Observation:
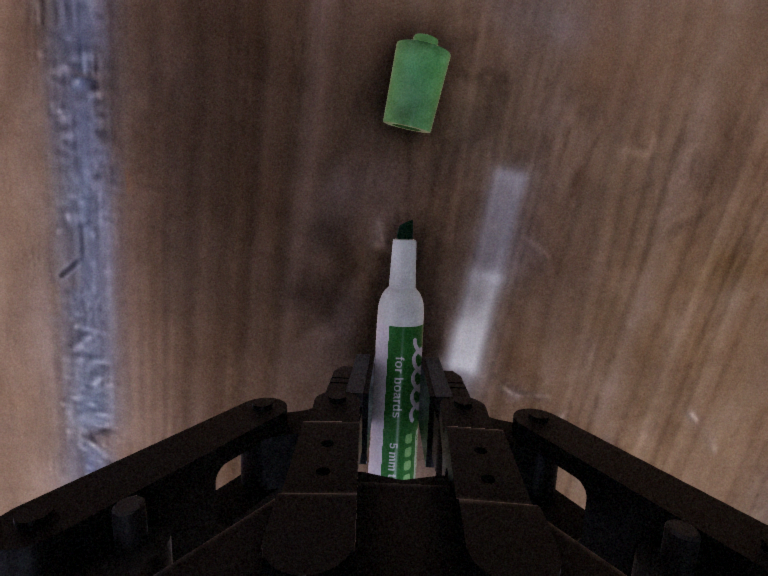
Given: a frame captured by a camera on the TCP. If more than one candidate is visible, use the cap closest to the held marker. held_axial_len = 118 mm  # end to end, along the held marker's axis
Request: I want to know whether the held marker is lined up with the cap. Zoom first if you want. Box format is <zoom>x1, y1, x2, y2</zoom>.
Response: <zoom>250, 80, 530, 360</zoom>
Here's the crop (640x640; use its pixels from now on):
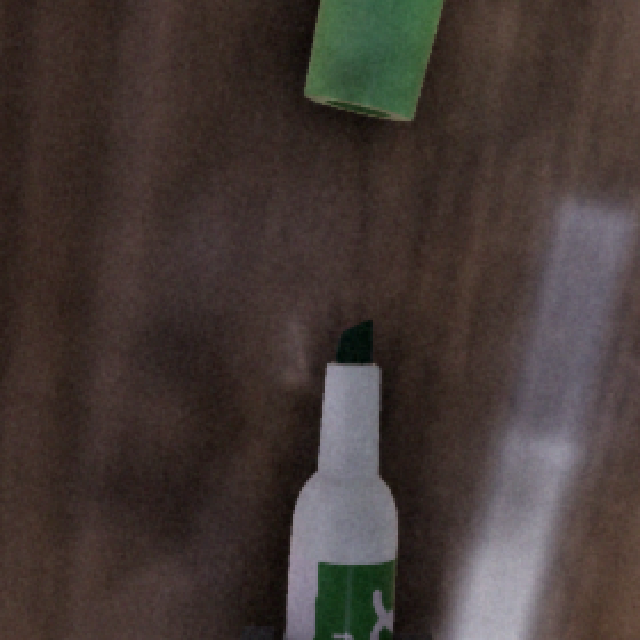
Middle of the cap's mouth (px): (358, 108)
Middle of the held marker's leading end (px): (361, 319)
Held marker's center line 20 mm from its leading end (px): (354, 454)
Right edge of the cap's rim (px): (391, 116)
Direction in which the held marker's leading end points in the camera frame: [0.05, -0.99, -0.15]
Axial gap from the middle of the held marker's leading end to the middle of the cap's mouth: 28.4 mm
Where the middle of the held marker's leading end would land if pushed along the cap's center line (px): (408, 119)
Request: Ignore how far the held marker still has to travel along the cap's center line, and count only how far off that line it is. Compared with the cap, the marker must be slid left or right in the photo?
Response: Left
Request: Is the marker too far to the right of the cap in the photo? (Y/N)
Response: Y
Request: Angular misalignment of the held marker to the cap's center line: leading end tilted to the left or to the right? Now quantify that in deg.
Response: 10° left
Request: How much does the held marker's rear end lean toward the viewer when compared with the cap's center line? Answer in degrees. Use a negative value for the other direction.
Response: 7
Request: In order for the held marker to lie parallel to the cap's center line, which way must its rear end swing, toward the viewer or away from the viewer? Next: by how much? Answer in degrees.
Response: 7° away
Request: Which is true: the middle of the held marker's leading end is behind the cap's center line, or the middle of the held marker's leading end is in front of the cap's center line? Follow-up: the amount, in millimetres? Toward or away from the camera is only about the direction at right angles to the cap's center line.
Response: Can't tell exactly from this view: probably between 9.0 mm in front and 6.0 mm behind. I'd look again from closer, or from another side.
